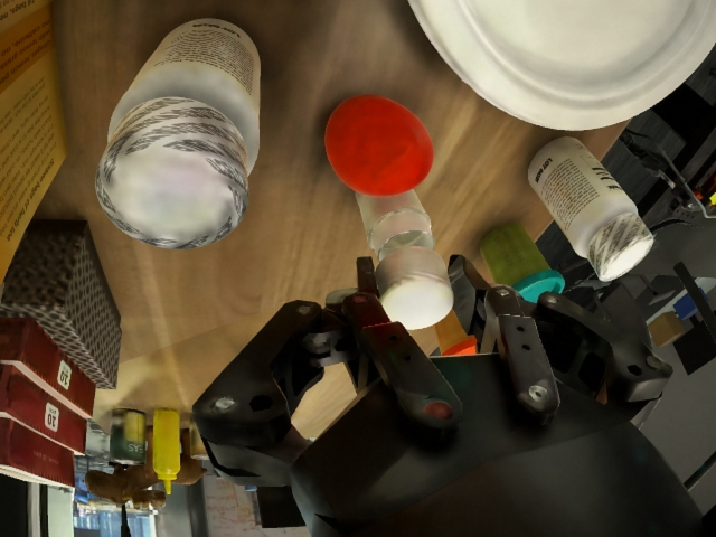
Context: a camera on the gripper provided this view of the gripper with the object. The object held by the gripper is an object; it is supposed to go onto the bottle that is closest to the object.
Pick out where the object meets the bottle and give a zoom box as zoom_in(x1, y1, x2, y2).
zoom_in(330, 200, 480, 350)
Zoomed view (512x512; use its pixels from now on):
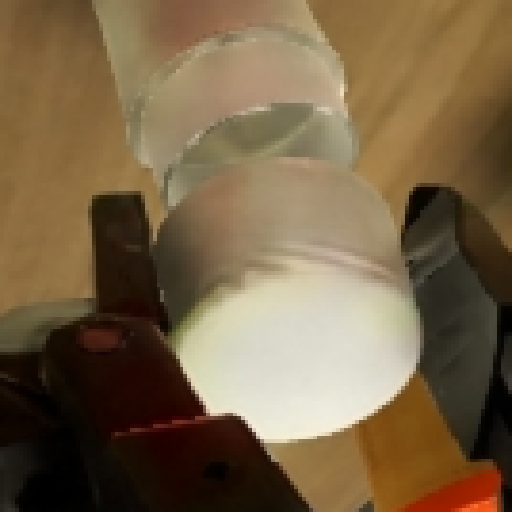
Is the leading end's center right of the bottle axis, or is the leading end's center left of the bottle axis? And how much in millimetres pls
2.1 mm left
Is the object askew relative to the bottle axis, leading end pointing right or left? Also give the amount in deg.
5 deg right
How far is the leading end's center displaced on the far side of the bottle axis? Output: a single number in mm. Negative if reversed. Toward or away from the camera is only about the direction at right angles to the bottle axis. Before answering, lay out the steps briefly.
Leading end at (273, 252), bottle at (261, 174)
Gap along the axis ≈ 15.1 mm
Pushed straight on, it lands at (243, 166)
Its miss has a component of 14.2 px toward the camera
Scale that way ≈ 4.22 px/mm
Offset = 14.2 / 4.22 = 3.4 mm
Final answer: -3.4
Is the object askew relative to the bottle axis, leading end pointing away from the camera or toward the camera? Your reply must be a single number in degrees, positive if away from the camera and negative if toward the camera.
12
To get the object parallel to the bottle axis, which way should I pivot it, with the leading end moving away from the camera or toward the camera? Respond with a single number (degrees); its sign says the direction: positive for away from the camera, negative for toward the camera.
-12
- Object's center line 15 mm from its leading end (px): (292, 336)
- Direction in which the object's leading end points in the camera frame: [-0.06, -0.68, 0.73]
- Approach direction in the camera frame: [-0.20, -0.79, 0.59]
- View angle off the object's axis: 45 deg
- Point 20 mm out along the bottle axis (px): (302, 289)
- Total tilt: 13 deg
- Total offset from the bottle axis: 3.9 mm
